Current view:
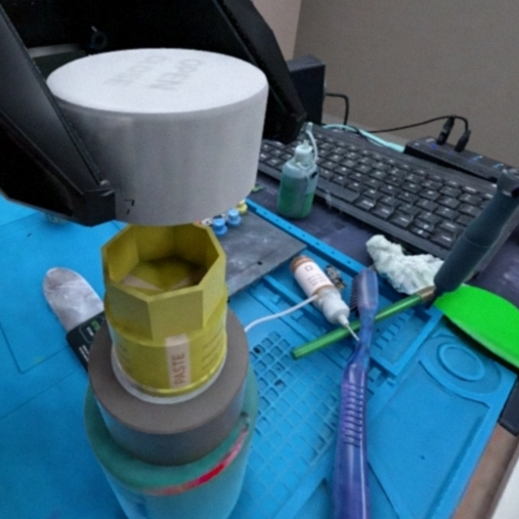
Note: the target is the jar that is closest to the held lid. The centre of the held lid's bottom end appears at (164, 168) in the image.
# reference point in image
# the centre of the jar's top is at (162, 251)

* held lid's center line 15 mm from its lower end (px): (160, 87)
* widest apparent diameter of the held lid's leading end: 186 px
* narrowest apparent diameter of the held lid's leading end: 94 px
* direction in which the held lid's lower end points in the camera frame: [-0.02, 0.78, 0.63]
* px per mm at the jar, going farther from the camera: 2.8
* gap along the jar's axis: 23.7 mm
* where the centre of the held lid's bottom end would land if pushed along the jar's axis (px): (171, 259)
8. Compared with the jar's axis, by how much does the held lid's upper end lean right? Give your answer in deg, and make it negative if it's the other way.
1.0
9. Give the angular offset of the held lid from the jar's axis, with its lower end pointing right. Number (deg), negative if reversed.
-1.0
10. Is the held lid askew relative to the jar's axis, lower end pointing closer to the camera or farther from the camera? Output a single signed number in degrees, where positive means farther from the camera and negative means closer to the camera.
1.9
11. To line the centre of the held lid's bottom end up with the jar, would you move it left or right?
left
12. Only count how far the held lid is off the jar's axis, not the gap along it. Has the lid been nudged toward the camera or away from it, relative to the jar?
Toward it
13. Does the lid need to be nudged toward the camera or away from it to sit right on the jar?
Away from it
